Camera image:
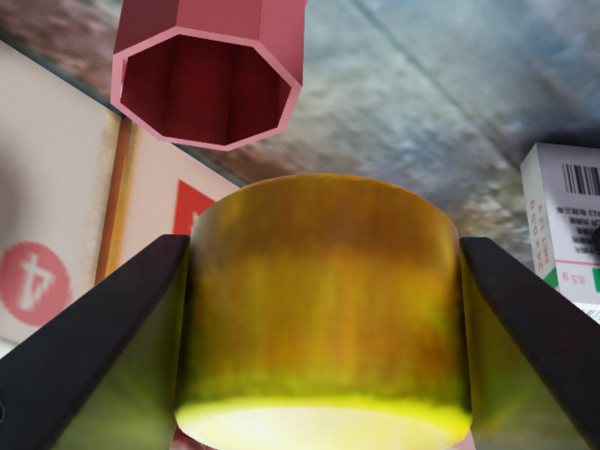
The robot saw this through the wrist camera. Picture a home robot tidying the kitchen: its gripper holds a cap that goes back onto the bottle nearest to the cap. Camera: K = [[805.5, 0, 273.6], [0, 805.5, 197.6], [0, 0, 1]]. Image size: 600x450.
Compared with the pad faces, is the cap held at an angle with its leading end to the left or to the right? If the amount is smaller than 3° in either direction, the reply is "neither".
neither
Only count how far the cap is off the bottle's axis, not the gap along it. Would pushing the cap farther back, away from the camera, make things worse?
No
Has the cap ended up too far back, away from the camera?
No
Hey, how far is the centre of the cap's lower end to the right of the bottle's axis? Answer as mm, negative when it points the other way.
18
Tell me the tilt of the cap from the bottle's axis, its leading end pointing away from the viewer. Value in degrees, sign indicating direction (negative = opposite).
-3
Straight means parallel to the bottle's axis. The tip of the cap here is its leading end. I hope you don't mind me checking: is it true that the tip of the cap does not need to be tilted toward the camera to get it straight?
Yes
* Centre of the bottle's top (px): (204, 95)
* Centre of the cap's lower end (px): (323, 231)
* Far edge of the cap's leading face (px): (312, 280)
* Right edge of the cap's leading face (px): (449, 239)
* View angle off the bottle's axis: 52°
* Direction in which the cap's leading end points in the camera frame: [0.04, -0.88, 0.48]
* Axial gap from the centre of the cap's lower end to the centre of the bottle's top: 22 mm
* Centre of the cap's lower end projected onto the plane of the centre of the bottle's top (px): (325, 96)
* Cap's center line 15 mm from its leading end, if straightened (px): (322, 340)
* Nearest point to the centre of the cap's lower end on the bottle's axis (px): (189, 229)
